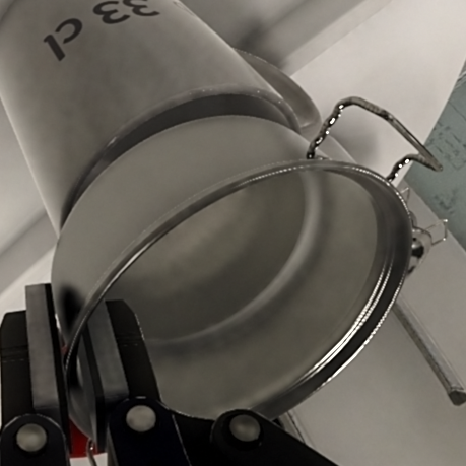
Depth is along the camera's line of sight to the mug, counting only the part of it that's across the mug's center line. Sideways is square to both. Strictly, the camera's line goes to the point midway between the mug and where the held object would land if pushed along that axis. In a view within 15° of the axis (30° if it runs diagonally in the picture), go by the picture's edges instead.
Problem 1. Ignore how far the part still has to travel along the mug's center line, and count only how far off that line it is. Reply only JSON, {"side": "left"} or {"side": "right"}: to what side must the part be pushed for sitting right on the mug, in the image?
{"side": "right"}
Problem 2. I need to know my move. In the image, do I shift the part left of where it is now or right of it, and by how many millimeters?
Right of it, 6 mm
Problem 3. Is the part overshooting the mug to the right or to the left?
left
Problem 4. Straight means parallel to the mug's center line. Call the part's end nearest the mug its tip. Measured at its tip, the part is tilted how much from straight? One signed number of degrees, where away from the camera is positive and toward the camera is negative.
+11.6°
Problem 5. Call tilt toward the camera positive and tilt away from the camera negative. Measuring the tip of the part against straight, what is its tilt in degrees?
-11.6°
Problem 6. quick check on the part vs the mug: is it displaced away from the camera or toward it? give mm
away from the camera, 5 mm
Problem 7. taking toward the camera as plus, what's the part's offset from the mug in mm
-5 mm
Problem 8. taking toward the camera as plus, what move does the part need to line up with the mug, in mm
+5 mm
